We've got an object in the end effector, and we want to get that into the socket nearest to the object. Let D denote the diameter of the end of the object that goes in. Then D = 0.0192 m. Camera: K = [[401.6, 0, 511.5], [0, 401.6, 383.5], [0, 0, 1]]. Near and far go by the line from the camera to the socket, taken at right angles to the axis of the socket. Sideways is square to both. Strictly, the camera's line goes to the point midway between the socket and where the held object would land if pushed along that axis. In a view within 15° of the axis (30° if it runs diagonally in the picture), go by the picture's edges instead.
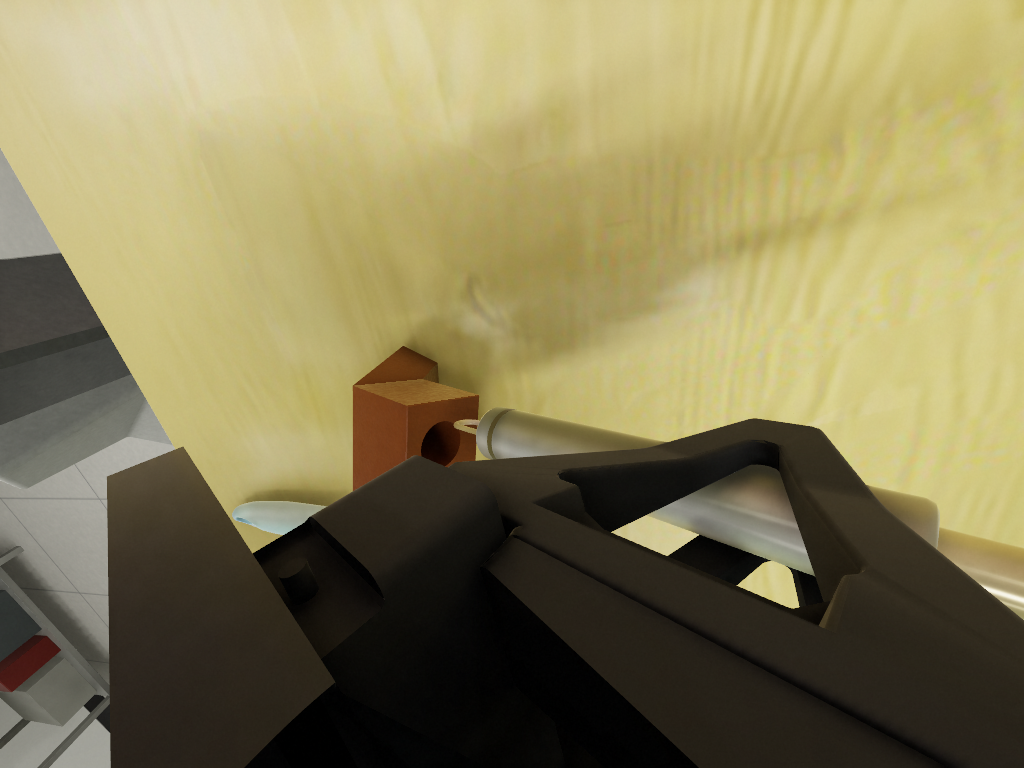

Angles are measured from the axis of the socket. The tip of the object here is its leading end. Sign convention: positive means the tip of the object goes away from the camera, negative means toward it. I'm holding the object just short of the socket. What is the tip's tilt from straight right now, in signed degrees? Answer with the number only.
5
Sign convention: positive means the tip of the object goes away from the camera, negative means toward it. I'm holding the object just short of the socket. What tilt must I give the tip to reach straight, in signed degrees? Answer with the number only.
-5
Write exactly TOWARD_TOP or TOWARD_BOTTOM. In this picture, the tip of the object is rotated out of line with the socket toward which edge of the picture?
TOWARD_BOTTOM
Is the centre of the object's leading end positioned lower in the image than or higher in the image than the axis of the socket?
higher
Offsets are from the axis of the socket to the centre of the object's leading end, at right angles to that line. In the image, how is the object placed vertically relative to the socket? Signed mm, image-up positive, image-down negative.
+11.1 mm
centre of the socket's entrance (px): [441, 444]
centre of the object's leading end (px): [459, 422]
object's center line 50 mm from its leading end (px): [558, 450]
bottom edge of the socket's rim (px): [431, 468]
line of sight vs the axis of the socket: 43 degrees
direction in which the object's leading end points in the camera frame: [-0.70, -0.11, 0.71]
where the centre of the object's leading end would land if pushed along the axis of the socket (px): [445, 417]
